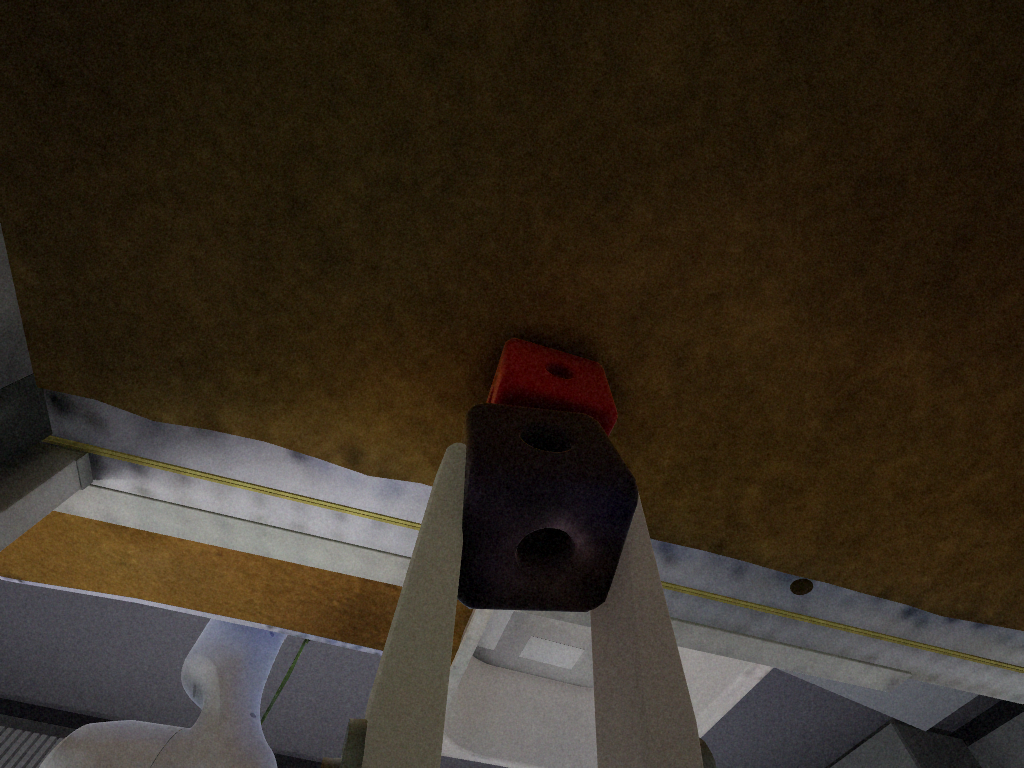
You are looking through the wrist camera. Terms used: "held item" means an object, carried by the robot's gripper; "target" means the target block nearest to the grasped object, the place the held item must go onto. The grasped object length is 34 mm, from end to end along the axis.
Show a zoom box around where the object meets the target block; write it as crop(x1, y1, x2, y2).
crop(400, 320, 690, 610)
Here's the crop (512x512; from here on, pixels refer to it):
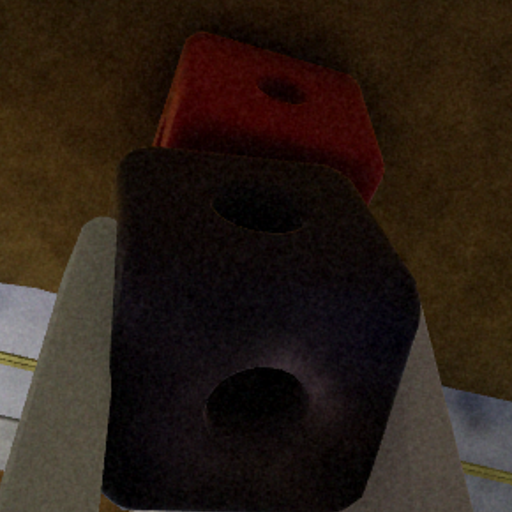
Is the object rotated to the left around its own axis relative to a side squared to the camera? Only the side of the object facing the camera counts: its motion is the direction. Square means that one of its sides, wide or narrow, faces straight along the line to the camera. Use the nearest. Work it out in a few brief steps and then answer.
Across its leading end, its midline runs from [104, 240] to [319, 259]
Square to the camera, that would run from [107, 279] to [320, 221]
So it's rolled about 23° to the right
Answer: no
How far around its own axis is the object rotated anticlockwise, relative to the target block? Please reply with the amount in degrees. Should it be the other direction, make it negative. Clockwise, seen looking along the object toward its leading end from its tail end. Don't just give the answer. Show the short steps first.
Across its leading end, its midline runs from [104, 240] to [319, 259]
Matched to the target block, that would run from [106, 230] to [316, 269]
So it's rolled about 6° anticlockwise
Answer: +6
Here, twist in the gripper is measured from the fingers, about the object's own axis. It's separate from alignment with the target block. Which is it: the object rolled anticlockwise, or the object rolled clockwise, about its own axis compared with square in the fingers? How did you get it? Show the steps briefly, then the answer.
Across its leading end, its midline runs from [104, 240] to [319, 259]
Square in the fingers, that would run from [106, 231] to [316, 268]
So it's rolled about 5° anticlockwise
Answer: anticlockwise
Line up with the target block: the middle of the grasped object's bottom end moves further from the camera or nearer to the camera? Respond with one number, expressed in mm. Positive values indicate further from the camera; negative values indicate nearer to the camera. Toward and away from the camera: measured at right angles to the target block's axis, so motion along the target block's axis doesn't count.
-0.8
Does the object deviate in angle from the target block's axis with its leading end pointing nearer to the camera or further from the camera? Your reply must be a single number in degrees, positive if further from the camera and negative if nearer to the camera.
+6
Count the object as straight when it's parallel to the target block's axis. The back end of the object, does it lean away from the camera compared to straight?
No
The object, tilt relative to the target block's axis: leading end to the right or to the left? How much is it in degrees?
left, 10 deg
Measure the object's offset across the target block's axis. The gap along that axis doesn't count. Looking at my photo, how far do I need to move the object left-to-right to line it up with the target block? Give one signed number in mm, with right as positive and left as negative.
+5.5 mm
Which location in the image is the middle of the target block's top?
[250, 226]
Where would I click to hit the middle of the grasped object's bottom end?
[214, 250]
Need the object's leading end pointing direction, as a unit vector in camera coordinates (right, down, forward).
[-0.12, -0.38, 0.92]
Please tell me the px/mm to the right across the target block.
6.4
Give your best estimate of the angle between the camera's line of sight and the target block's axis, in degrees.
36 deg
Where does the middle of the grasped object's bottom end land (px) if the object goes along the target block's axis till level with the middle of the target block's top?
[215, 230]
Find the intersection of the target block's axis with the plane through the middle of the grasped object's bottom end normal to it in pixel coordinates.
[251, 246]
